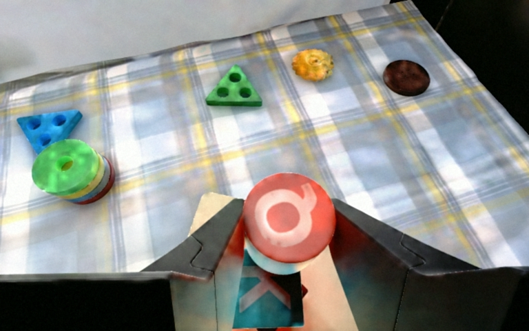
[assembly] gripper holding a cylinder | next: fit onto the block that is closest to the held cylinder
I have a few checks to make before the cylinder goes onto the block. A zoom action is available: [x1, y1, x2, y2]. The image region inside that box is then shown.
[130, 51, 410, 331]
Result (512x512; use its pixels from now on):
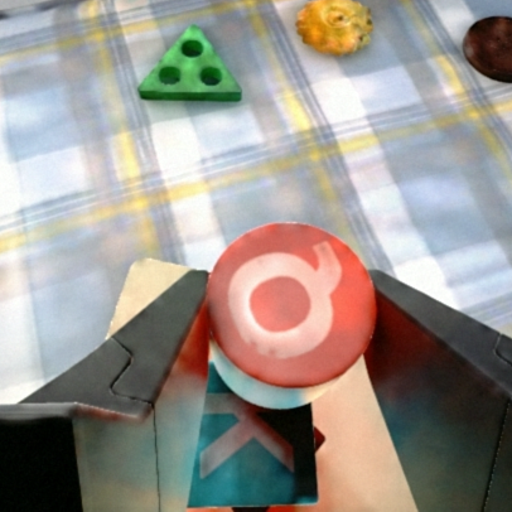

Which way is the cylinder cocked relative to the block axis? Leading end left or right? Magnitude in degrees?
left, 1 degree

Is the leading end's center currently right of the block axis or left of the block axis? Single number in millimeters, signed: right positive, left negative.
+7.0

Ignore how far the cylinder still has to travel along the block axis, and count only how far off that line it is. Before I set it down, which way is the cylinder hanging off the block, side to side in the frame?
Right

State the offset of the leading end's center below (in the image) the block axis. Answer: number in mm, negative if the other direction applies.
-18.8

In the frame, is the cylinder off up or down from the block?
up

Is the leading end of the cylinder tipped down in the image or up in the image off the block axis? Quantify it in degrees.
0 degrees

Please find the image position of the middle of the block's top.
(246, 428)

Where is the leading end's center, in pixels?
(277, 337)

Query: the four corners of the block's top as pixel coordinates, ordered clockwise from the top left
(179, 359), (309, 356), (321, 505), (175, 509)

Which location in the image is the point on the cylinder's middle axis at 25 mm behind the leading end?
(289, 303)

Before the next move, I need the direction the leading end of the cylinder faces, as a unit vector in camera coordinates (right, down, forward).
[-0.04, 0.45, 0.89]

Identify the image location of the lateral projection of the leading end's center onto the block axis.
(246, 427)

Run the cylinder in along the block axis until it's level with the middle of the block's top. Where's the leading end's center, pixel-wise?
(276, 339)

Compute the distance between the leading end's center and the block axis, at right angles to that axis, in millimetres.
20.0 mm
